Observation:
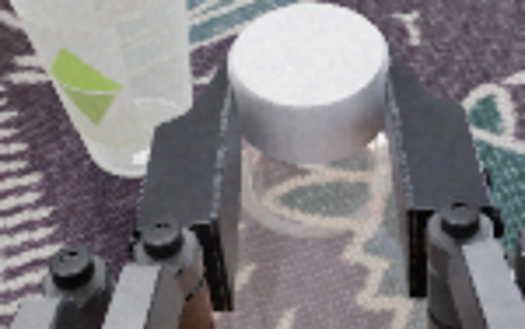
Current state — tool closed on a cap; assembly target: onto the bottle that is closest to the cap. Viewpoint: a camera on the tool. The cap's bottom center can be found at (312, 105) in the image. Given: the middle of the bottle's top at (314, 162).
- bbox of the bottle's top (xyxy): [232, 101, 395, 231]
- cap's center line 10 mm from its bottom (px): (309, 71)
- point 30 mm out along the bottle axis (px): (307, 70)
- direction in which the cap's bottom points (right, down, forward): [0.04, 0.76, 0.65]
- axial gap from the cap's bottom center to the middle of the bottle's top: 20 mm
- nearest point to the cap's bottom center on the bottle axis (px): (310, 104)
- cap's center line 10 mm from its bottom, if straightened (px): (310, 72)
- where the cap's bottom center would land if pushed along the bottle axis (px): (316, 162)
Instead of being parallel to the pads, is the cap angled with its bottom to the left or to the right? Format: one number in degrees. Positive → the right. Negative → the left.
-1
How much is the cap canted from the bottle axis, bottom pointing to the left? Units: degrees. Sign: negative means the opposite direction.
0
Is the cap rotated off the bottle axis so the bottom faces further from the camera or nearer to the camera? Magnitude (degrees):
3° nearer
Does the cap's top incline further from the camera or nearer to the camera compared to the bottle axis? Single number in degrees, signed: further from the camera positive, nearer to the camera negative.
3
